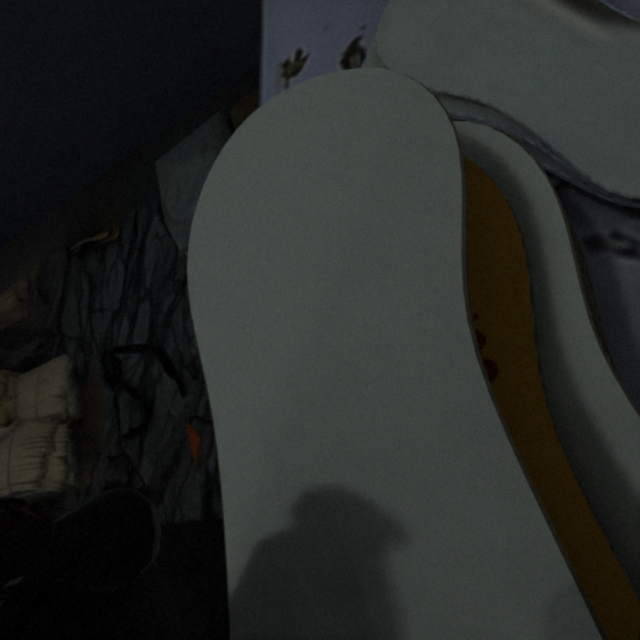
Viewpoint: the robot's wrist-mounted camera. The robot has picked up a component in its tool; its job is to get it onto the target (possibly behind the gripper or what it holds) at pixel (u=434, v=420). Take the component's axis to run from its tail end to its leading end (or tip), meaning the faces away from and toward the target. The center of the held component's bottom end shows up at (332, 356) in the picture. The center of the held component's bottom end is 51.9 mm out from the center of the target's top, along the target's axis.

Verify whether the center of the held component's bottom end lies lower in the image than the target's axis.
no
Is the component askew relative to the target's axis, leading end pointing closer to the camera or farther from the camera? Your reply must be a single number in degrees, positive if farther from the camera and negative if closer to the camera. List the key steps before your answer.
Leading end at (332, 356)
10 mm back along its center line: (313, 333)
If it were straight, that would be at (306, 343)
The difference has a component of 0.9 px closer to the camera
At about 3.97 px/mm, that's 0.9 / 3.97 = 0.2 mm
Its tail end leans asin(0.2 / 10) = 1° that way, so its leading end points farther from the camera
Final answer: 1
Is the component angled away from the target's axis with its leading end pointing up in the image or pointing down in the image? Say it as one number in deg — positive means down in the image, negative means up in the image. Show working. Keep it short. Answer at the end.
Leading end at (332, 356)
10 mm back along its center line: (313, 333)
If it were straight, that would be at (306, 343)
The difference has a component of 12.1 px up in the image
At about 5.04 px/mm, that's 12.1 / 5.04 = 2.4 mm
Its tail end leans asin(2.4 / 10) = 14° that way, so its leading end points down in the image
Final answer: 14
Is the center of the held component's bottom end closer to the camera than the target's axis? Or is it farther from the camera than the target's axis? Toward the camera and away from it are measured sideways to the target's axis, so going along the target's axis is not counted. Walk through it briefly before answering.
Leading end at (332, 356), target at (434, 420)
Gap along the axis ≈ 51.9 mm
Pushed straight on, it lands at (425, 404)
Its miss has a component of 15.3 px farther from the camera
Scale that way ≈ 3.33 px/mm
Offset = 15.3 / 3.33 = 4.6 mm
Final answer: farther
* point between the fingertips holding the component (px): (405, 590)
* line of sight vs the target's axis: 23°
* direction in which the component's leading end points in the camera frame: [0.39, 0.51, 0.76]
